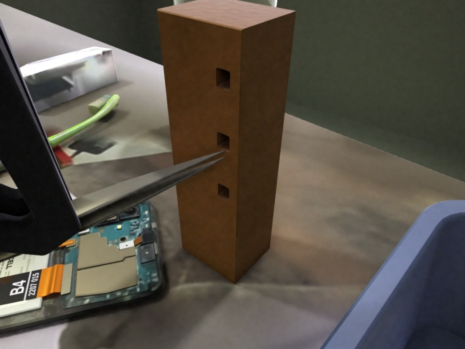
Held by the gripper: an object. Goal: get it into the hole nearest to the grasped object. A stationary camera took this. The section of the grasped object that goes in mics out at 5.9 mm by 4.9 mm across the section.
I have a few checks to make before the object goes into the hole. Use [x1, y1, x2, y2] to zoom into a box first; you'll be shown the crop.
[140, 110, 240, 210]
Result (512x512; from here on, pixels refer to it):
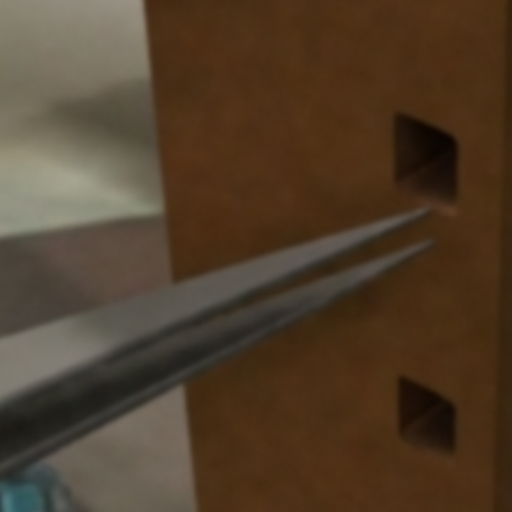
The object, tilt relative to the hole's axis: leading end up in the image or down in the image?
down
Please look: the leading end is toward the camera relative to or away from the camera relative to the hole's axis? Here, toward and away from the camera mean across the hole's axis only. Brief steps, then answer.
Leading end at (431, 226), hole at (425, 164)
Gap along the axis ≈ 0.6 mm
Pushed straight in, it lands at (437, 222)
Its miss has a component of 21.6 px away from the camera
Scale that way ≈ 8.65 px/mm
Offset = 21.6 / 8.65 = 2.5 mm
Final answer: away
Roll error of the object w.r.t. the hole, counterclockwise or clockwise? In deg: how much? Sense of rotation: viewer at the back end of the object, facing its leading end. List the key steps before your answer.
Across its leading end, its midline runs from (429, 207) to (434, 245)
Matched to the hole, that would run from (429, 207) to (434, 244)
So it's rolled about 1° counterclockwise
Final answer: counterclockwise, 1°
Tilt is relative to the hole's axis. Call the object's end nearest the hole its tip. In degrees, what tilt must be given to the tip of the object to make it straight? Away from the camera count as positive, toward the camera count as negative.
+21°
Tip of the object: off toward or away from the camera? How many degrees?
Toward, 21°
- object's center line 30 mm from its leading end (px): (55, 384)
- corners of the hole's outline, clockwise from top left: (393, 108), (458, 136), (457, 220), (394, 191)
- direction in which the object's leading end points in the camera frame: [0.87, -0.38, 0.32]
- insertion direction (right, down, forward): [0.63, -0.46, 0.63]
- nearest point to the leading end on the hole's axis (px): (420, 168)
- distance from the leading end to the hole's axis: 4.8 mm
